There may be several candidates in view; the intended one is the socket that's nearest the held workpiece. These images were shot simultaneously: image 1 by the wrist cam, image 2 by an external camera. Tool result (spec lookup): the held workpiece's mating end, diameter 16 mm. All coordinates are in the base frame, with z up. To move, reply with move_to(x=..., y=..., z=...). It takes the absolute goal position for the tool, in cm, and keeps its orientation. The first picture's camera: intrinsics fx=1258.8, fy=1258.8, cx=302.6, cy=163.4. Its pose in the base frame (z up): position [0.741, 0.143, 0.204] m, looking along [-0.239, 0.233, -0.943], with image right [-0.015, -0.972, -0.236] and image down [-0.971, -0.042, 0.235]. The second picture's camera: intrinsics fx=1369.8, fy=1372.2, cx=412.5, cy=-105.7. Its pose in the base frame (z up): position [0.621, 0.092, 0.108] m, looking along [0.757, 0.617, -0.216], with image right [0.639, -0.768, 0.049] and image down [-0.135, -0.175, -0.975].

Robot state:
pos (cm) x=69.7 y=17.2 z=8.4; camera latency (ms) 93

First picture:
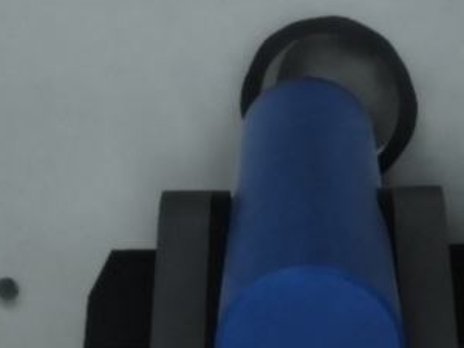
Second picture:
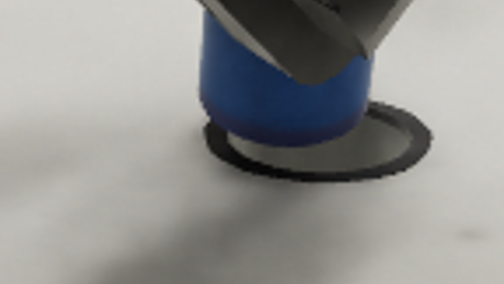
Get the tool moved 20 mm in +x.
move_to(x=71.7, y=17.2, z=8.4)
